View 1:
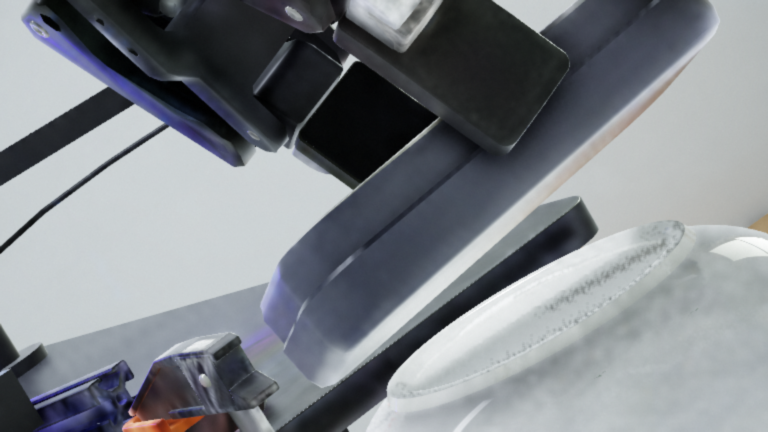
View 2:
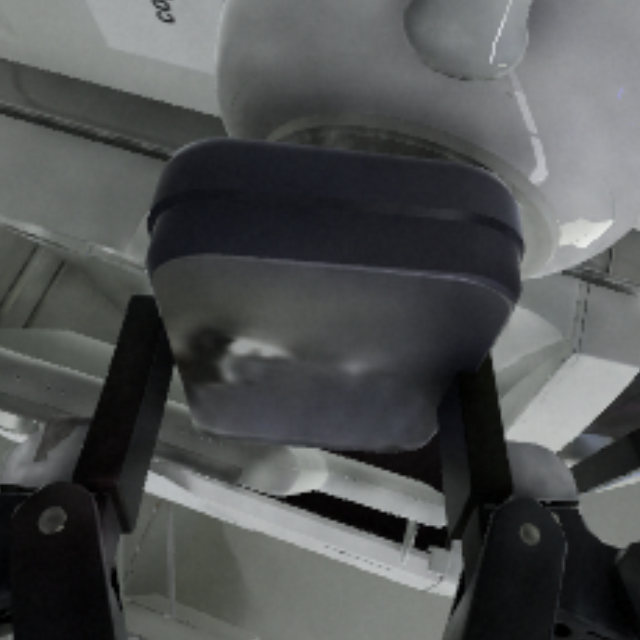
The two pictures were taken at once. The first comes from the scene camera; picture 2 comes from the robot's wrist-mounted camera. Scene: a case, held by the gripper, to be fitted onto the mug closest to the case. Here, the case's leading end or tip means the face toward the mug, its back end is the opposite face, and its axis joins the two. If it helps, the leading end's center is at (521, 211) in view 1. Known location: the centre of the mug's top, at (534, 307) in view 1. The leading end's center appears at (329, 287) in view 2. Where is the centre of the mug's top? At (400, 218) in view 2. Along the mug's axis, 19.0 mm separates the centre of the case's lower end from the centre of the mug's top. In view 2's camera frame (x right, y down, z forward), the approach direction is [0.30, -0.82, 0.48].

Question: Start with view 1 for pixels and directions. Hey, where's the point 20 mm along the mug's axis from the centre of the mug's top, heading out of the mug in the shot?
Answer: (484, 219)
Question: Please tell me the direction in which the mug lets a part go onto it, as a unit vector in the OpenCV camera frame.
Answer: [0.50, 0.86, 0.13]
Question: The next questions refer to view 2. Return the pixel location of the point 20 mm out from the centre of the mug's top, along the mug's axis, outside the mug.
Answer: (373, 300)
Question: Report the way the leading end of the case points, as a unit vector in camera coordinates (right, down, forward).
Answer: [0.02, -0.81, 0.59]
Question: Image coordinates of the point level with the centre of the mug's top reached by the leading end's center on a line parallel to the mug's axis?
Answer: (357, 212)
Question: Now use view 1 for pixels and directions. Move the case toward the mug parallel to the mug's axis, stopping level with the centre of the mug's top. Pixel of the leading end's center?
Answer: (569, 296)
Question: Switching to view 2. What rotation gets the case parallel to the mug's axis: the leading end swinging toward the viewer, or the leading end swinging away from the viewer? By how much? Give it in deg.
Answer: Toward, 9°
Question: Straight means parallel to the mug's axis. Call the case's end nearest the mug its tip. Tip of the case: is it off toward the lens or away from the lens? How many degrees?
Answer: Away from the lens, 9°
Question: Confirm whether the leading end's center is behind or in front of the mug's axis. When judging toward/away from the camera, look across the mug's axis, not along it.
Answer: Behind
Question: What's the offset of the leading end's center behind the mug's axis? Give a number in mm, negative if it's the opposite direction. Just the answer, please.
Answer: 4.3
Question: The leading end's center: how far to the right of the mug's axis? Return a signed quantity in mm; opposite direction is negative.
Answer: -9.6
